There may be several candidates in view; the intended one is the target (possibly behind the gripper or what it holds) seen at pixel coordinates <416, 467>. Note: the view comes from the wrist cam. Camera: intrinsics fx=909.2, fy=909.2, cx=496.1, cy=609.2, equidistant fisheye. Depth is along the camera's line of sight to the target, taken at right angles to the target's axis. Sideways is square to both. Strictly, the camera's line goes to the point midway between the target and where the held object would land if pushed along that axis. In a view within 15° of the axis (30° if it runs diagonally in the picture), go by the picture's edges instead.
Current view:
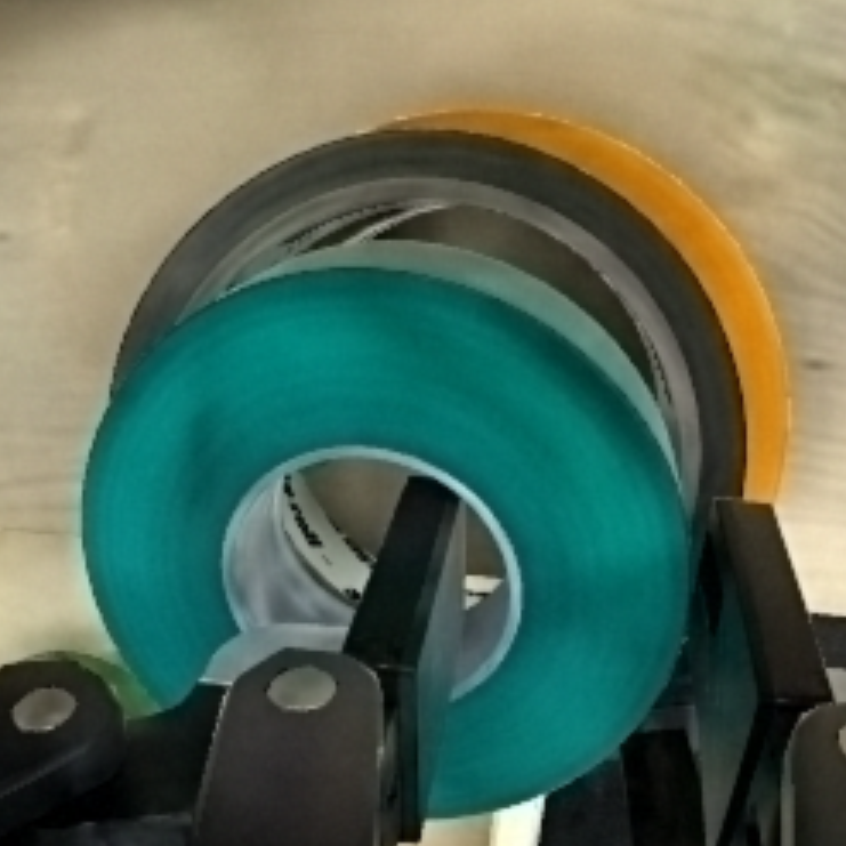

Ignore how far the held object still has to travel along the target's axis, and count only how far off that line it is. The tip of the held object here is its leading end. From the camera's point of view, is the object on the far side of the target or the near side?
The far side
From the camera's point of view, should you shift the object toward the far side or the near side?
The near side
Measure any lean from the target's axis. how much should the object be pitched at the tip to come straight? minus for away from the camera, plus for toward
-8.3°
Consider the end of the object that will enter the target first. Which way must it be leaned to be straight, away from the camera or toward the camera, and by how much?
Away from the camera, 8.3°
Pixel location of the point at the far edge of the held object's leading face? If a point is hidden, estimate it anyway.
(307, 704)
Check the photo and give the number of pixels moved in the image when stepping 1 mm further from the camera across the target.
6.8
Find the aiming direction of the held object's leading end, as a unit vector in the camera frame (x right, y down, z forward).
[0.09, -0.52, 0.85]
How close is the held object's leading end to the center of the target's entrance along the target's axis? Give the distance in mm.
10.8 mm
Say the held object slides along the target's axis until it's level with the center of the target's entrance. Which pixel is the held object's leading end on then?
(410, 493)
